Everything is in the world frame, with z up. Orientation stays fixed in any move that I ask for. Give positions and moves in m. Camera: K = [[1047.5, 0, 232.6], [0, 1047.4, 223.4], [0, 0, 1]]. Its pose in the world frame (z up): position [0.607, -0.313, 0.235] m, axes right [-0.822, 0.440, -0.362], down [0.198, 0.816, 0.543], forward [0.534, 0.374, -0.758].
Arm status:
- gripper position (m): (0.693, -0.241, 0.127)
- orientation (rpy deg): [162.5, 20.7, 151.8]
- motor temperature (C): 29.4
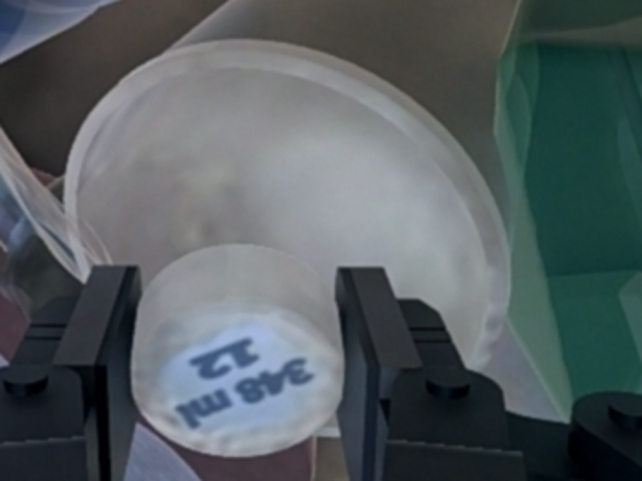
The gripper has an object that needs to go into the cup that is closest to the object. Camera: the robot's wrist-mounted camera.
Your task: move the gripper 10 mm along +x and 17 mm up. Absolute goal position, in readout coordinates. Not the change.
(0.703, -0.241, 0.144)
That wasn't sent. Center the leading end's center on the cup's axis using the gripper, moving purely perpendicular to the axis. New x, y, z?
(0.693, -0.241, 0.127)
